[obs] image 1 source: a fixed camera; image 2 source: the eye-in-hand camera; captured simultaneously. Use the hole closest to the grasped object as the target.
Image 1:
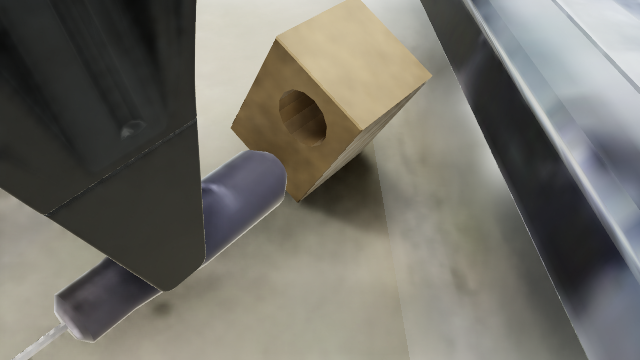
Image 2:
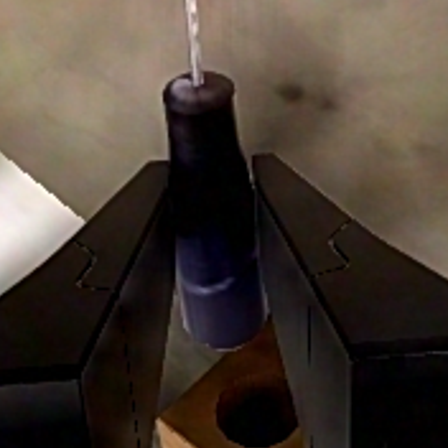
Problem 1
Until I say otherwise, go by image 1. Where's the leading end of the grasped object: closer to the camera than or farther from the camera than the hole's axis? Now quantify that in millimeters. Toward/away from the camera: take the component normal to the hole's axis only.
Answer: 1.1 mm closer

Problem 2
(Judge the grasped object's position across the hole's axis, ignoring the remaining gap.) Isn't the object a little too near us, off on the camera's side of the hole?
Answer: Yes

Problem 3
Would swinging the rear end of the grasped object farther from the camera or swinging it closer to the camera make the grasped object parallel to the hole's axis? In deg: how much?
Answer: 2° closer

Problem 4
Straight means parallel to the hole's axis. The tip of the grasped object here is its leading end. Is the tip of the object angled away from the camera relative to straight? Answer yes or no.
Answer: no

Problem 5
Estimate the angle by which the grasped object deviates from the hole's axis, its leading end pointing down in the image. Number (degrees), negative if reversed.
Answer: -1

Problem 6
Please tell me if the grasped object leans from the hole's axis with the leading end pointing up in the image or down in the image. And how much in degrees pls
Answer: 1° up

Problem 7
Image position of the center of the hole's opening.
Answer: (302, 118)

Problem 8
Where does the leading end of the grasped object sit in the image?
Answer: (273, 168)

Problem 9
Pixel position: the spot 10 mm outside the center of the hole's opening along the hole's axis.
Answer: (277, 135)

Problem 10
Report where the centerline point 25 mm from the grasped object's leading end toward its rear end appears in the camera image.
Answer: (196, 226)

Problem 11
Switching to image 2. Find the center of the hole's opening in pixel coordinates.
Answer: (259, 409)

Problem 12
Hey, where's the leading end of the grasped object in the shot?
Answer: (227, 331)

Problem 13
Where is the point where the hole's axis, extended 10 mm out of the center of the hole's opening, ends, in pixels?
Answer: (254, 375)

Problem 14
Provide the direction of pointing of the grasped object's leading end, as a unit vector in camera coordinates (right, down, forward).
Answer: [0.07, 0.85, 0.52]

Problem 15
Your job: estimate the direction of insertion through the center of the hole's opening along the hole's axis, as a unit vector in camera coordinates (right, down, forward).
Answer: [0.08, 0.83, 0.55]

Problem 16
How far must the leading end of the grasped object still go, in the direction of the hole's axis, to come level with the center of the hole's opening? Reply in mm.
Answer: 17.6 mm

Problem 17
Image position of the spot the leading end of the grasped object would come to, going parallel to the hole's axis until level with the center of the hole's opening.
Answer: (235, 391)

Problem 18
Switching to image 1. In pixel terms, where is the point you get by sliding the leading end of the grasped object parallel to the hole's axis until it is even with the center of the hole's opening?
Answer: (317, 136)

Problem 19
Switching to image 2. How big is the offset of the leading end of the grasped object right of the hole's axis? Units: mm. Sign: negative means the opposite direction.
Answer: -4.0

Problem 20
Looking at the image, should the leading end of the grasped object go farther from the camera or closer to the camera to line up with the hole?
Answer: closer

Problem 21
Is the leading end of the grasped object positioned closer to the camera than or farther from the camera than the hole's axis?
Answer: farther
